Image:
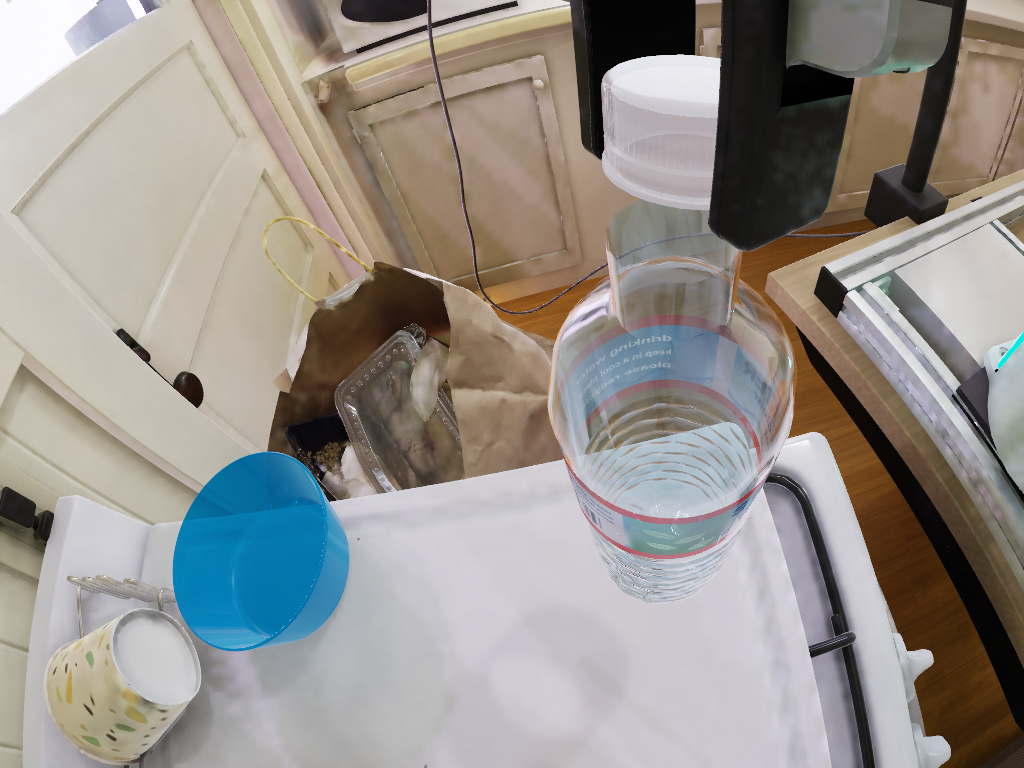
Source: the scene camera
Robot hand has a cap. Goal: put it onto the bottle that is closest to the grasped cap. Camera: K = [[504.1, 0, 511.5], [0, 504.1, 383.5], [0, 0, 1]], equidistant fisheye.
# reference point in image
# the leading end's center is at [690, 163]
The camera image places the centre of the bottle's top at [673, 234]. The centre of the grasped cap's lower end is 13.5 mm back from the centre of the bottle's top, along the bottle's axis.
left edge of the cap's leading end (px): [602, 159]
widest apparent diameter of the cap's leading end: 176 px
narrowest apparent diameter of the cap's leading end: 80 px
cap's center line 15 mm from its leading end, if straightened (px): [687, 78]
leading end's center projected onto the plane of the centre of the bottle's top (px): [690, 228]
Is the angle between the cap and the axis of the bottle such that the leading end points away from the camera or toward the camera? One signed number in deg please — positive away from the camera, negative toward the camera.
-5
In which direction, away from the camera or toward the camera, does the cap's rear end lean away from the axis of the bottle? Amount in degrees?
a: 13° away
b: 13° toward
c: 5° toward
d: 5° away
d
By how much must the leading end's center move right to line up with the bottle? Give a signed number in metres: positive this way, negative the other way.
-0.003
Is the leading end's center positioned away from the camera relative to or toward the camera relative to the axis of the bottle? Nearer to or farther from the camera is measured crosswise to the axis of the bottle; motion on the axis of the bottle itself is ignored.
away
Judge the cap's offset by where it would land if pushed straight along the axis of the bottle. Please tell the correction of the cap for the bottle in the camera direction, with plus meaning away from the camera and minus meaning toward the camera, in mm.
-2 mm
